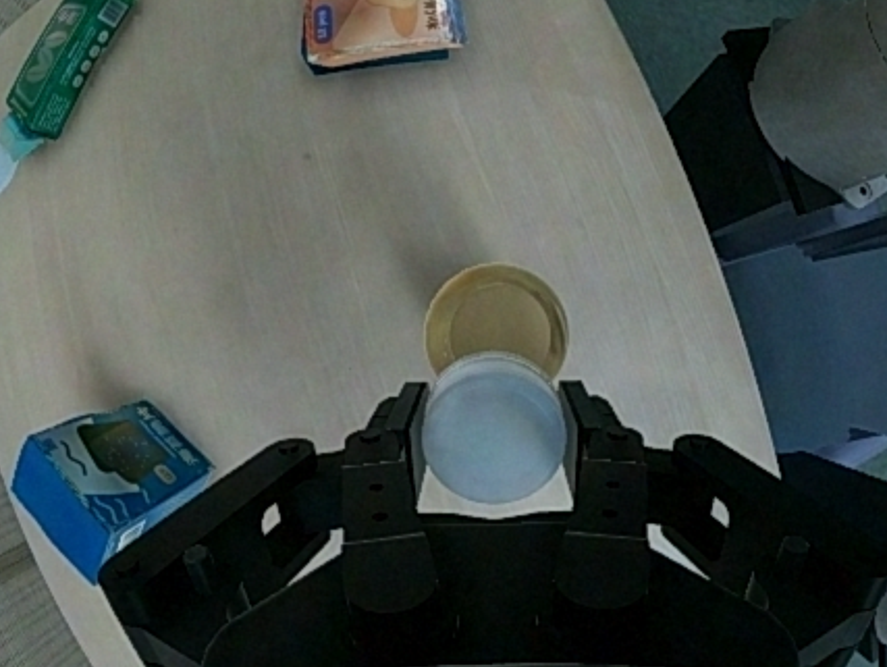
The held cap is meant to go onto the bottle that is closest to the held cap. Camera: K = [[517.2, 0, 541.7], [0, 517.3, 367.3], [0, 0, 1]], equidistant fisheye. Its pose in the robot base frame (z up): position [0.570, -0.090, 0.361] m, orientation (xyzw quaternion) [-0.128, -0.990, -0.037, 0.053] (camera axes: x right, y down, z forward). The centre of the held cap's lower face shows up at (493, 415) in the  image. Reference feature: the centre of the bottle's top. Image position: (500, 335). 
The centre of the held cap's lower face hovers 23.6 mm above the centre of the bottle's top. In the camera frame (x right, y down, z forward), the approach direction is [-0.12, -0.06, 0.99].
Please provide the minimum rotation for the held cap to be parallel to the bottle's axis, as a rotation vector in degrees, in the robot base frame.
[13, -4, 0]
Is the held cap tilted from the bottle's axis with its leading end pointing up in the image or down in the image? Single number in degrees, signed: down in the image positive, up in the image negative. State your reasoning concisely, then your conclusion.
Leading end at (493, 415)
20 mm back along its center line: (494, 444)
If it were straight, that would be at (495, 427)
The difference has a component of 17.9 px down in the image
At about 3.68 px/mm, that's 17.9 / 3.68 = 4.9 mm
Its back end leans asin(4.9 / 20) = 14° that way, so its leading end points up in the image
=> -14
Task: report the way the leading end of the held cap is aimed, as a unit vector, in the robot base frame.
[-0.08, -0.23, -0.97]
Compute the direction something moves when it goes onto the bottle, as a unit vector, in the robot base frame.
[0.00, 0.00, -1.00]
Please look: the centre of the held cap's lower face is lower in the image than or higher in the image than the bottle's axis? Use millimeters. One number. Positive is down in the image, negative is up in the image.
24.2
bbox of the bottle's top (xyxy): [449, 284, 550, 386]
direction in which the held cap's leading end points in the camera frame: [-0.10, -0.30, 0.95]
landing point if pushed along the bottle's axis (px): (492, 405)
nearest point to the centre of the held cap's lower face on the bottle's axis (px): (502, 335)
